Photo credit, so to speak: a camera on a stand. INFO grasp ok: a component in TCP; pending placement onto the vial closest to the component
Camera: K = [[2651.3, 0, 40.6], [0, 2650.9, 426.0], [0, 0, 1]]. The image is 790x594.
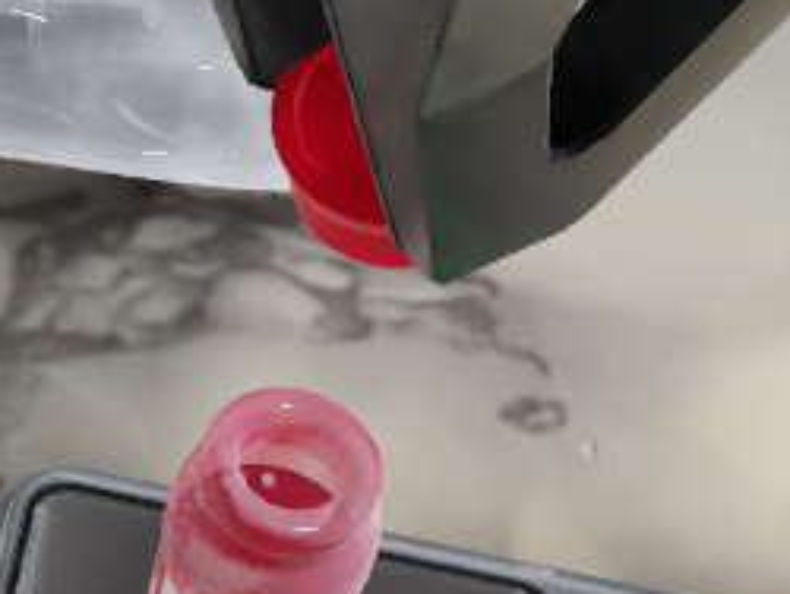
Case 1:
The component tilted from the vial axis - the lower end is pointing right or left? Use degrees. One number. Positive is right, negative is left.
9
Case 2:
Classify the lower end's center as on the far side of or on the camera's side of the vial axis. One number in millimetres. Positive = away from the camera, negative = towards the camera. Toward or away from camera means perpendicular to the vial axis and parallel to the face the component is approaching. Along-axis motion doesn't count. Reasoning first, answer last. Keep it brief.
Lower end at x=398, y=175, vial at x=293, y=459
Gap along the axis ≈ 35.3 mm
Pushed straight on, it lands at x=315, y=429
Its miss has a component of 35.6 px away from the camera
Scale that way ≈ 9.78 px/mm
Offset = 35.6 / 9.78 = 3.6 mm
So: 3.6
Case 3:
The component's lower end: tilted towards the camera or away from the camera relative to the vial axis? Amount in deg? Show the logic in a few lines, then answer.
Lower end at x=398, y=175
10 mm back along its center line: x=399, y=102
If it were straight, that would be at x=427, y=88
The difference has a component of 19.0 px towards the camera
At about 10.69 px/mm, that's 19.0 / 10.69 = 1.8 mm
Its top leans asin(1.8 / 10) = 10° that way, so its lower end points away from the camera
So: 10° away
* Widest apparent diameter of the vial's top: 186 px
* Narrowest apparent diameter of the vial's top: 154 px
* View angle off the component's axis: 31°
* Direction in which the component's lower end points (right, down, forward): [0.12, 0.43, 0.90]
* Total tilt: 14°
